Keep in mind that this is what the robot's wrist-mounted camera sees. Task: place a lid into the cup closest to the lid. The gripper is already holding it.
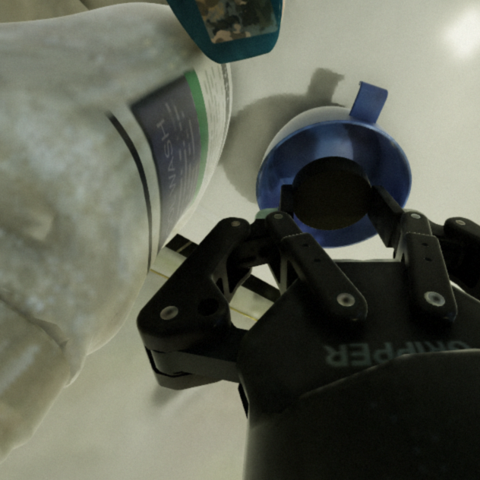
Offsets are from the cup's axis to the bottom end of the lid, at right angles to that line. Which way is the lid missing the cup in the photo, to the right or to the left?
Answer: It's missing it to the left.

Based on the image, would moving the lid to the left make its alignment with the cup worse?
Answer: Yes

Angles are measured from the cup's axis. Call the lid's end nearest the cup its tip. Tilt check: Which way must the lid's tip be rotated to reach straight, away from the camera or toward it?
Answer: The tip must be rotated 6° away from the camera.

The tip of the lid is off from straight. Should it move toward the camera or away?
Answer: away

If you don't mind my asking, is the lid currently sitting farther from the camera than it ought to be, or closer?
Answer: closer

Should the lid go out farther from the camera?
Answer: Yes

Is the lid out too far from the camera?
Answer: No
